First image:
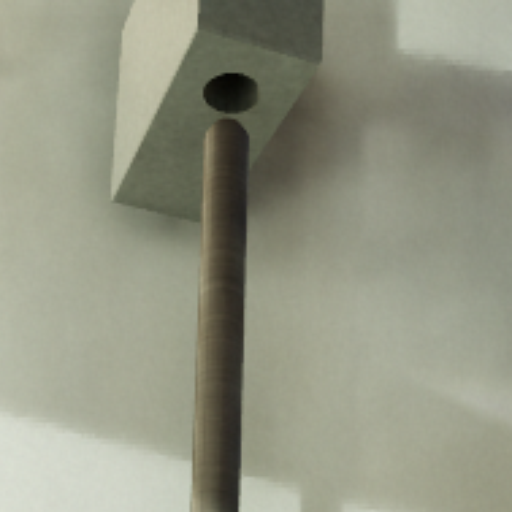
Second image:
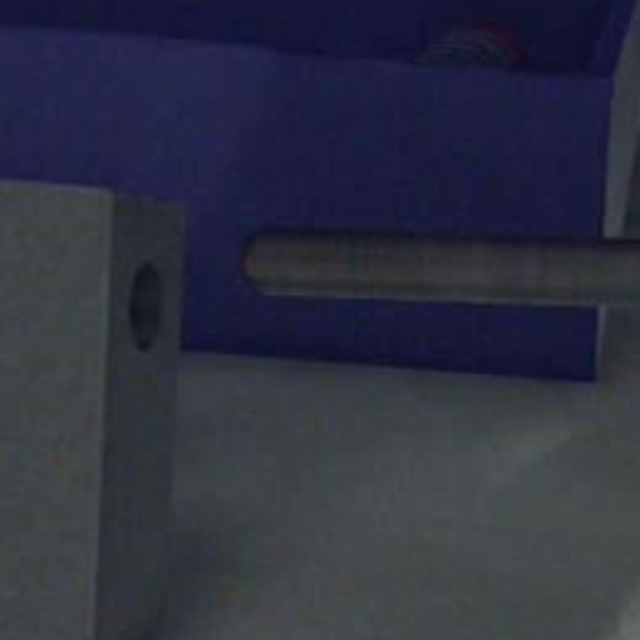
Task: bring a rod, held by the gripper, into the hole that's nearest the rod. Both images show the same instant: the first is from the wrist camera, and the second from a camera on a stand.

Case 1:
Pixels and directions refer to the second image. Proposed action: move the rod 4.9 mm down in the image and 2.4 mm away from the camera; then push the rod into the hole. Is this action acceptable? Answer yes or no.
No. Tilt the rod's tail end 3 deg down in the image, pivoting on its leading end. Then make that move, and slide it straight in.
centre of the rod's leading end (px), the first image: (227, 126)
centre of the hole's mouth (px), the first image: (232, 93)
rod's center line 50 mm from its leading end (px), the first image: (216, 473)
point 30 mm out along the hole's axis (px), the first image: (222, 289)
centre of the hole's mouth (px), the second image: (146, 306)
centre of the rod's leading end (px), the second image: (243, 259)
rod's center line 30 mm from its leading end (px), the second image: (582, 271)
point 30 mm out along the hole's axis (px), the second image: (475, 335)
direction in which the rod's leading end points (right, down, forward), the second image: [-1.00, -0.04, 0.03]
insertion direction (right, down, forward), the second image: [-1.00, -0.09, 0.02]
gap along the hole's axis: 9.3 mm
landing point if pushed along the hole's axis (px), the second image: (139, 250)
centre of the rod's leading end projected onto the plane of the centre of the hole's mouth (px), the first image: (230, 65)
